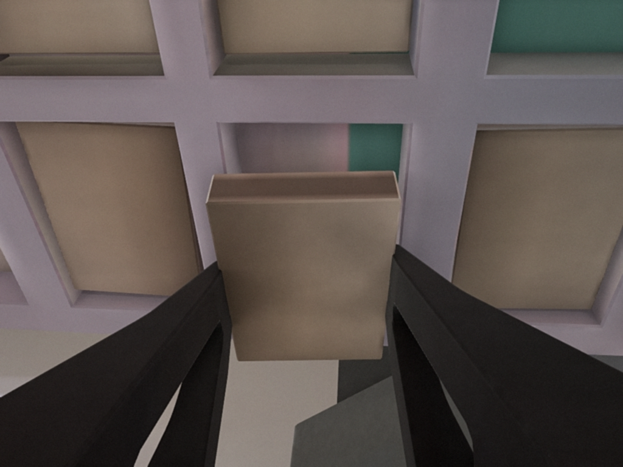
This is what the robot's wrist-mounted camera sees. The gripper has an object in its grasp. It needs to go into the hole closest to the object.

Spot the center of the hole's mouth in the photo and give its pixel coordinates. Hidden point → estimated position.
[316, 232]
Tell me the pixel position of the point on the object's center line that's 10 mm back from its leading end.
[306, 293]
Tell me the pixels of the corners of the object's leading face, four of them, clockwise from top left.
[212, 173], [395, 169], [377, 328], [241, 331]
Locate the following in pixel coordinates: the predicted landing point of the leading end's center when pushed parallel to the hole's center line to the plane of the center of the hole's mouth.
[308, 249]
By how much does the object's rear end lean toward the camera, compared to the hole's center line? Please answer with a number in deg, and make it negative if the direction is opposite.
-4
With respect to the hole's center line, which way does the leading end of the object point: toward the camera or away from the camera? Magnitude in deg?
Toward, 4°
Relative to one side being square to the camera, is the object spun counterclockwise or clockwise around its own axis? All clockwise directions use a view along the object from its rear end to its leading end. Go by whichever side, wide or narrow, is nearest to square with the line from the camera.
Counterclockwise
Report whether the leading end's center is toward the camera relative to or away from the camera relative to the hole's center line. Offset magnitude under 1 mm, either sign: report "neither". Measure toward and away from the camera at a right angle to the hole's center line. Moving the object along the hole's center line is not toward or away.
Away
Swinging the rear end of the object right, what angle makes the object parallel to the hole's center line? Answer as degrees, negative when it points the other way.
-5
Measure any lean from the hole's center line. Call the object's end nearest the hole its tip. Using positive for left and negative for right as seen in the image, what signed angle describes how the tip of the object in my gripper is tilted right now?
5°
